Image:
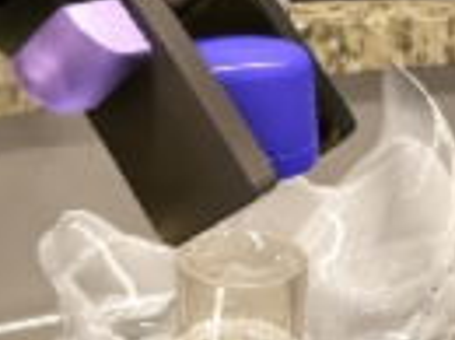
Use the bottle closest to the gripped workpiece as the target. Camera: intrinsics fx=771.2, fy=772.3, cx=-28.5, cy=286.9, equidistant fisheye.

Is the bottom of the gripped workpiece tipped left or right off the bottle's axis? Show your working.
Bottom at (233, 158)
10 mm back along its center line: (230, 103)
If it were straight, that would be at (232, 103)
The difference has a component of 2.1 px left
At about 5.74 px/mm, that's 2.1 / 5.74 = 0.4 mm
Its top leans asin(0.4 / 10) = 2° that way, so its bottom points right
Final answer: Right
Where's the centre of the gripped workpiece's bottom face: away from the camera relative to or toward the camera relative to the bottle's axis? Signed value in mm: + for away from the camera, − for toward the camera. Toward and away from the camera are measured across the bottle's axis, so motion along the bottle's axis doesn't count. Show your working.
Bottom at (233, 158), bottle at (241, 256)
Gap along the axis ≈ 18.3 mm
Pushed straight on, it lands at (232, 252)
Its miss has a component of 3.3 px away from the camera
Scale that way ≈ 2.36 px/mm
Offset = 3.3 / 2.36 = 1.4 mm
Final answer: 1.4
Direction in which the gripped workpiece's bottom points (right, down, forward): [0.16, 0.89, 0.42]
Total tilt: 3°
